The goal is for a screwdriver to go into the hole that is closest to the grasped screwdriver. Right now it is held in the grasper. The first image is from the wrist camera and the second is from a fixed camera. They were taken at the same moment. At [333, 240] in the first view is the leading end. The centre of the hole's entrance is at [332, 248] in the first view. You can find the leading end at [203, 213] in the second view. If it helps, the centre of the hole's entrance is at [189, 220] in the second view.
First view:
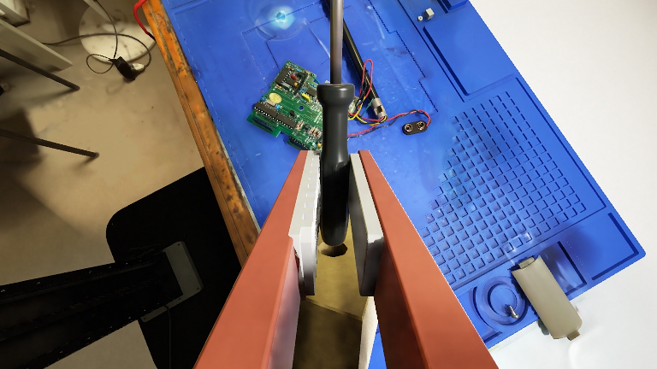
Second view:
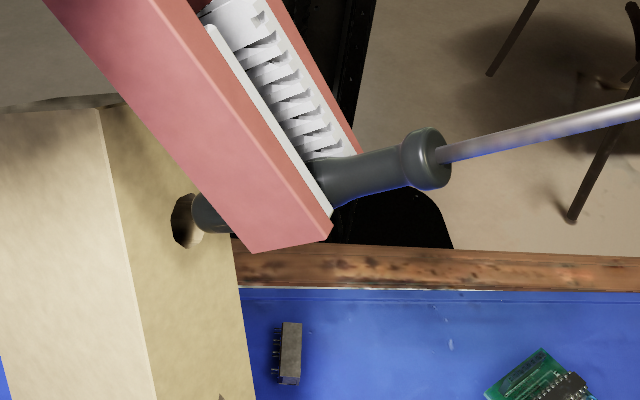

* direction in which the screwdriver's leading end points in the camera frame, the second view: [-0.79, 0.18, 0.59]

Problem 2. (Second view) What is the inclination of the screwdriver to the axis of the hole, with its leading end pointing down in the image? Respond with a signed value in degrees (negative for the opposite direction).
+11
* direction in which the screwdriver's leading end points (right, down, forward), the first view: [0.00, 0.87, 0.49]
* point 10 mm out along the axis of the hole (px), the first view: [333, 227]

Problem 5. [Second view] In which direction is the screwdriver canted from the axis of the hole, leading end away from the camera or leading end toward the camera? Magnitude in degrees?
away, 8°
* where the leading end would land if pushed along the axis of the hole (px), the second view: [184, 212]
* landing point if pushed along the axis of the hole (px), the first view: [333, 251]
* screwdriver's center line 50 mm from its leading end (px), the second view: [394, 167]
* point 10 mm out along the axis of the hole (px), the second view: [224, 222]
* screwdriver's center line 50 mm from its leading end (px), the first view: [335, 116]

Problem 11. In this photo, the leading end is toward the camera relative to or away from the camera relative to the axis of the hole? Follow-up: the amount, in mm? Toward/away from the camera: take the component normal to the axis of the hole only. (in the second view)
toward, 1.8 mm

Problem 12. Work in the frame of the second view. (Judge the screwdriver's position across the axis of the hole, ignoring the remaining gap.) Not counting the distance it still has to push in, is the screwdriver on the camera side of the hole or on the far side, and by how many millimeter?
On the camera side, 1.8 mm.

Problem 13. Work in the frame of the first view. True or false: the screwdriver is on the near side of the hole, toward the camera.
True

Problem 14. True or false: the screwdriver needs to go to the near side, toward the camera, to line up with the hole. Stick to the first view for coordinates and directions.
False
